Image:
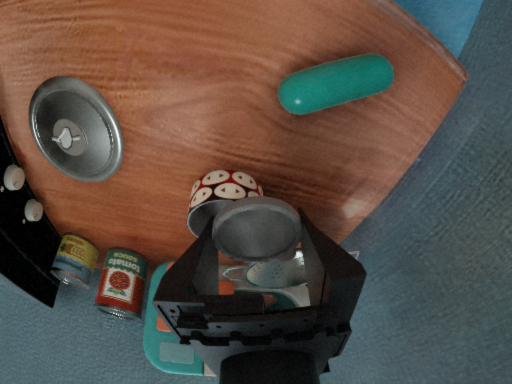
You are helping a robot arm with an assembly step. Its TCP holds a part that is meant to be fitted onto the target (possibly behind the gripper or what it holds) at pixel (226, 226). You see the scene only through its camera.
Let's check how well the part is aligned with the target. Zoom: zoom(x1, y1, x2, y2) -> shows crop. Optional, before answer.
zoom(150, 110, 360, 320)
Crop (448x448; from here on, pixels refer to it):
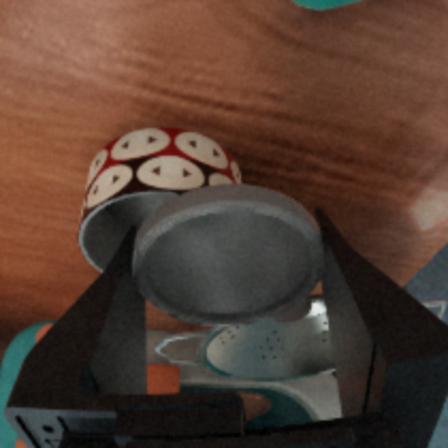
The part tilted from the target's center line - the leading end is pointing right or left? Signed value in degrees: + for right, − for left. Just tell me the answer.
0.8
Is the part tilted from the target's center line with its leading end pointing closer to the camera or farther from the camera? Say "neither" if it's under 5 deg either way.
Farther
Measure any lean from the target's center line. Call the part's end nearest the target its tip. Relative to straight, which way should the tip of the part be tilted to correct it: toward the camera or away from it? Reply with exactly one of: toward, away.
toward
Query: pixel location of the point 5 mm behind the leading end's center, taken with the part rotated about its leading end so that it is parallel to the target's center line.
[229, 266]
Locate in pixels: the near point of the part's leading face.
[232, 182]
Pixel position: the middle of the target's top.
[162, 247]
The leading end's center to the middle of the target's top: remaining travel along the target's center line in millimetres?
5.9 mm
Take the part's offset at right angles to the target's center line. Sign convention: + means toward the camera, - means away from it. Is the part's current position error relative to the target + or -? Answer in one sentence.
The error is +.
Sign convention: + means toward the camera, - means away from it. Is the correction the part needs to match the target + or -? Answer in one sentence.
The correction is -.
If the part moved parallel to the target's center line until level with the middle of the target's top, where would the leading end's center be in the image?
[227, 241]
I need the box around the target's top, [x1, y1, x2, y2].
[77, 190, 247, 290]
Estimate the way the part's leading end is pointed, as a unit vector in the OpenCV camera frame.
[-0.05, -0.63, 0.78]
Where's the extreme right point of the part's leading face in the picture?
[320, 252]
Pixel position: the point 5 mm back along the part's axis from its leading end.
[229, 265]
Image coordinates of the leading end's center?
[228, 255]
